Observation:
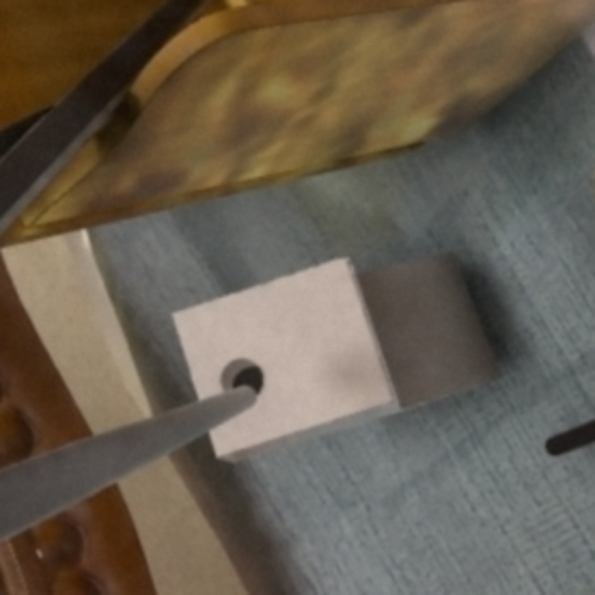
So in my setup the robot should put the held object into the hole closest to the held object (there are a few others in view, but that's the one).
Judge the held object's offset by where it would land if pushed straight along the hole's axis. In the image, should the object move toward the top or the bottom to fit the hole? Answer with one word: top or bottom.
top
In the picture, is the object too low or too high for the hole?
It's too low in the picture.
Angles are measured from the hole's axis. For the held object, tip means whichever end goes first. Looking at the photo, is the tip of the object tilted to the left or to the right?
To the right.
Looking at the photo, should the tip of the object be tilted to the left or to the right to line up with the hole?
To the left.
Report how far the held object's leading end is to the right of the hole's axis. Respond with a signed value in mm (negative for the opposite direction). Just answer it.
4
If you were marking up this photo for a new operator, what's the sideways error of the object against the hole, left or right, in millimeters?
Right, 4 mm
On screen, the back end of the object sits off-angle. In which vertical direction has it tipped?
Down
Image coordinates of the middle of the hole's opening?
[242, 379]
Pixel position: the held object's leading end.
[246, 396]
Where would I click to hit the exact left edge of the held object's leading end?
[234, 396]
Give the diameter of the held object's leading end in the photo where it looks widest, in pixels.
24 px
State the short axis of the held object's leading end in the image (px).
23 px
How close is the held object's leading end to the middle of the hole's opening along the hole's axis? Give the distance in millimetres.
Unclear from nearly end-on: roughly 14 to 57 mm. A side view would settle it.
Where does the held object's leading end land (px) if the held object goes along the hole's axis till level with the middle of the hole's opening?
[261, 405]
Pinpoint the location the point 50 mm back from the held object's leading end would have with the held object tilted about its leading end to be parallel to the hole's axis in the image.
[213, 377]
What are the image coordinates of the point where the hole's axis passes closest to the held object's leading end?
[226, 369]
